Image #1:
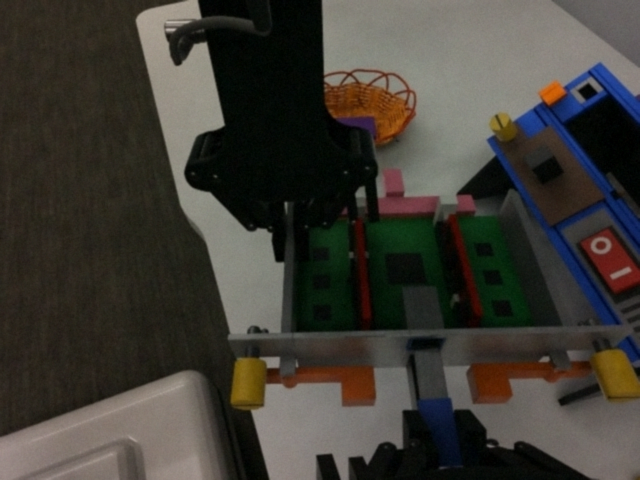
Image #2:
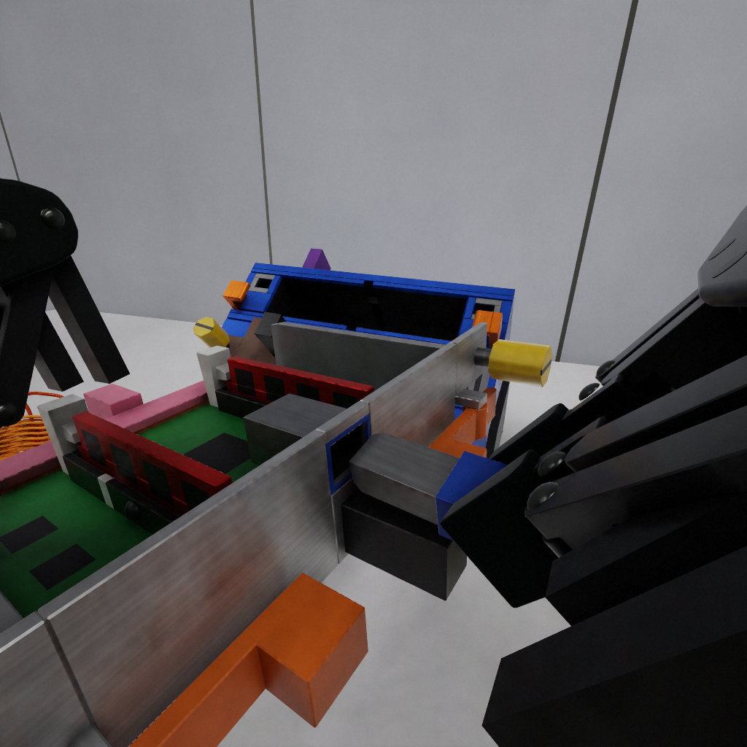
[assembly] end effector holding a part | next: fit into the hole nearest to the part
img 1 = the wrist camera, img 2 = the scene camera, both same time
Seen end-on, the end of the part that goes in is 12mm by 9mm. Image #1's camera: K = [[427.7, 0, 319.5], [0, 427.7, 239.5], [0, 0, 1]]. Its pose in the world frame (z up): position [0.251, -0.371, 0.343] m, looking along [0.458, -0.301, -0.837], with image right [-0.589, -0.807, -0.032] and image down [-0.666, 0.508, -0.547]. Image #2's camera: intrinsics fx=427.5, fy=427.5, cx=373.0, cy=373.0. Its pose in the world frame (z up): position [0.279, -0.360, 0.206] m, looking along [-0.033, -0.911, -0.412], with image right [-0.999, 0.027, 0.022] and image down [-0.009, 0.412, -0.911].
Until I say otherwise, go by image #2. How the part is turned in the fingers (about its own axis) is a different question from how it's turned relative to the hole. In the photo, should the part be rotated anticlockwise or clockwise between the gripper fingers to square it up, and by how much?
It should be rotated 14° clockwise between the fingers.
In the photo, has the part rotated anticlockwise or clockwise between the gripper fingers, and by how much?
It has rotated 14° anticlockwise between the fingers.
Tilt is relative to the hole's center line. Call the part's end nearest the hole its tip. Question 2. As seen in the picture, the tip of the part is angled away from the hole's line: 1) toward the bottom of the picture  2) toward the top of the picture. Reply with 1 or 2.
2
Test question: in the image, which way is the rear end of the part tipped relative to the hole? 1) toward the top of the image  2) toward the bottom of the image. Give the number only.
2
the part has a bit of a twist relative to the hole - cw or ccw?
ccw
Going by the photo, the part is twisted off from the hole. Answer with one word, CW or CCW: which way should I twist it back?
CW
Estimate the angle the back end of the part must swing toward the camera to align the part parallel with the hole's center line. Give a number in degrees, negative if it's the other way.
+1
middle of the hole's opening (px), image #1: (425, 344)
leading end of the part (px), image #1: (426, 351)
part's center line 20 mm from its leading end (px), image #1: (433, 395)
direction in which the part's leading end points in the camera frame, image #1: [0.00, -0.81, 0.59]
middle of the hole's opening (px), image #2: (351, 453)
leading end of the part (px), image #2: (362, 457)
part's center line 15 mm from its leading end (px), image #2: (418, 479)
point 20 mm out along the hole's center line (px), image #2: (424, 477)
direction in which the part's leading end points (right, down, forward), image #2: [-0.82, -0.21, 0.53]
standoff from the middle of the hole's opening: 3.3 mm
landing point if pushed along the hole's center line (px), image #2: (351, 454)
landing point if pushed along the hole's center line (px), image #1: (425, 344)
